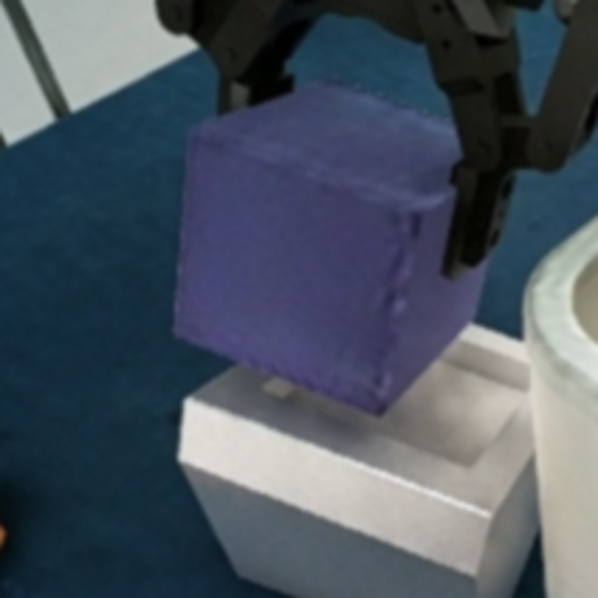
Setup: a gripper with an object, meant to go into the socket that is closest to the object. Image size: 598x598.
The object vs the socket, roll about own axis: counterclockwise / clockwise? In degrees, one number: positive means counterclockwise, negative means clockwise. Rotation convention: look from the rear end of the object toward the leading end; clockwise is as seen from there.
-1
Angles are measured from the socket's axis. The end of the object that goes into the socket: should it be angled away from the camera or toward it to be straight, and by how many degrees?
Toward the camera, 4°
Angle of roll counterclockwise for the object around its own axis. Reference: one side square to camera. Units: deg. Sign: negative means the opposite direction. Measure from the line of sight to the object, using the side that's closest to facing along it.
-25
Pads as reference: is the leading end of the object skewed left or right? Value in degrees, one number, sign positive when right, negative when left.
0
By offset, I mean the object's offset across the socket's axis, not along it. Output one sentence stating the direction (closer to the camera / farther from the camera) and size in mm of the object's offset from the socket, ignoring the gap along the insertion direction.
The object is 4 mm farther from the camera.
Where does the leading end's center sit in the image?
x=336, y=328
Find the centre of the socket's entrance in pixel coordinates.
x=414, y=378
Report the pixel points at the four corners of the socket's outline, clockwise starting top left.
x=259, y=388, x=370, y=305, x=543, y=369, x=471, y=469
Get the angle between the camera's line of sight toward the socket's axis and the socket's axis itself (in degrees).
59 degrees
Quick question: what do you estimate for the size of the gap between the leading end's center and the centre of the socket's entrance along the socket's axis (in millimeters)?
11 mm
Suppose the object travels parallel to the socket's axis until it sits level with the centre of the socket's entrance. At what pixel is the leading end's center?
x=331, y=357
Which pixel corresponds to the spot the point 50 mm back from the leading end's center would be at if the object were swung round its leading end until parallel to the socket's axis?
x=360, y=190
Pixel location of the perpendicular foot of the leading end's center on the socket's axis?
x=421, y=349
